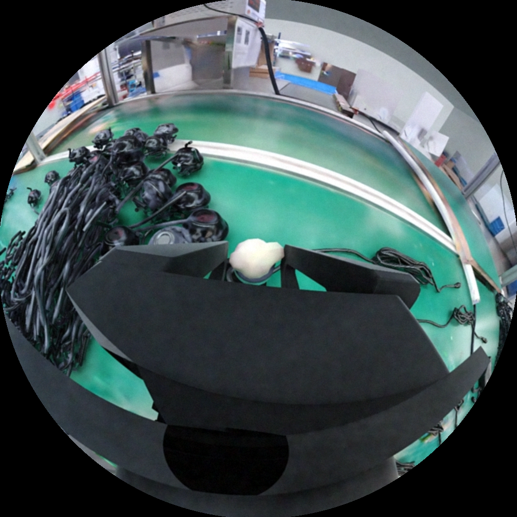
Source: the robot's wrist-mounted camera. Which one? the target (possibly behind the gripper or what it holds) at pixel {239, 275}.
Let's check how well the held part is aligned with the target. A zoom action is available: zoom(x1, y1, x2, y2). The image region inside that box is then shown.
zoom(210, 220, 310, 320)
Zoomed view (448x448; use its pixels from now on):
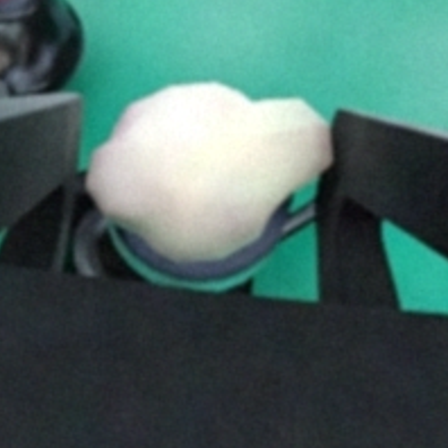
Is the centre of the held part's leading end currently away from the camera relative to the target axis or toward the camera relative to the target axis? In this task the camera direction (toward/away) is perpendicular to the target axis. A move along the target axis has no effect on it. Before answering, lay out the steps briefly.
Leading end at (195, 205), target at (132, 248)
Gap along the axis ≈ 13.4 mm
Pushed straight on, it lands at (187, 239)
Its miss has a component of 16.5 px away from the camera
Scale that way ≈ 6.16 px/mm
Offset = 16.5 / 6.16 = 2.7 mm
Answer: away
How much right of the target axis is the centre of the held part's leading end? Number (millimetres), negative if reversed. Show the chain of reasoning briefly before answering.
Leading end at (195, 205), target at (132, 248)
Gap along the axis ≈ 13.4 mm
Pushed straight on, it lands at (187, 239)
Its miss has a component of 53.2 px right
Scale that way ≈ 6.58 px/mm
Offset = 53.2 / 6.58 = 8.1 mm
Answer: 8.1
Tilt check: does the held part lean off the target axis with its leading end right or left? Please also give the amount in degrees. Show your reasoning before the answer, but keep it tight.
Leading end at (195, 205)
10 mm back along its center line: (202, 176)
If it were straight, that would be at (202, 174)
The difference has a component of 0.1 px left
At about 7.92 px/mm, that's 0.1 / 7.92 = 0.0 mm
Its upper end leans asin(0.0 / 10) = 0° that way
Answer: 0°
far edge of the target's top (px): (141, 192)
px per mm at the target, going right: 6.6
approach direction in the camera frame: [-0.12, 0.43, 0.90]
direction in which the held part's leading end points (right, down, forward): [-0.11, 0.41, 0.90]
